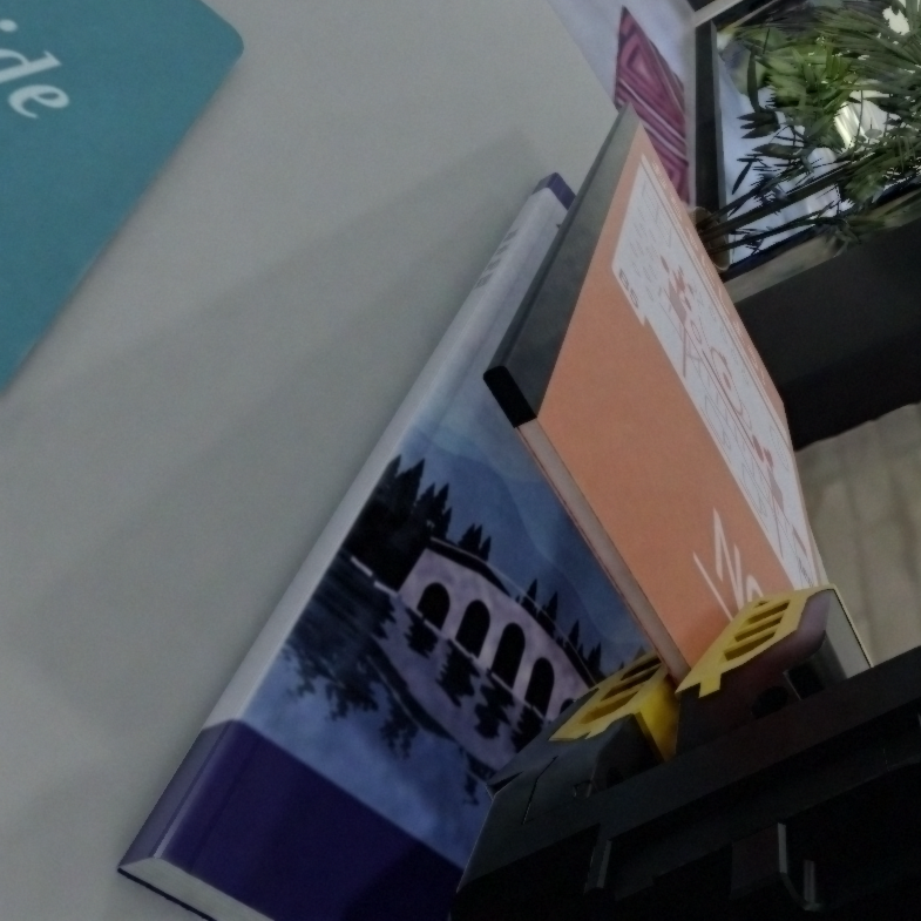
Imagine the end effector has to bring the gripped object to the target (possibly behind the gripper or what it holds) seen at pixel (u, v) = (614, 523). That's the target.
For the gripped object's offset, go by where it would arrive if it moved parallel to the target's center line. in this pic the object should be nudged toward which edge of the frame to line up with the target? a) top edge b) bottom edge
b
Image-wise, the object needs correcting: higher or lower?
Lower
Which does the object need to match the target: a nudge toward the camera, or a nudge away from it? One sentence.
It needs a nudge away from the camera.
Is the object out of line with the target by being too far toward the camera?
Yes
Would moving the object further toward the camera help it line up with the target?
No
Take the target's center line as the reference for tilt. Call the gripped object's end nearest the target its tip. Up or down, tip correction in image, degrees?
Up 2°
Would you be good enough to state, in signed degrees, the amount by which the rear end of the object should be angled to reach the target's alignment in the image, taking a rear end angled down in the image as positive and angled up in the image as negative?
+2°
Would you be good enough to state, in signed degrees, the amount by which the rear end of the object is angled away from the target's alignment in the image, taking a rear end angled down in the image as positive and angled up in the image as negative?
-2°
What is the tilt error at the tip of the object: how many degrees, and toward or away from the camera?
13° toward the camera
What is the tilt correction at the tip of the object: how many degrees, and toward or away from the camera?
13° away from the camera
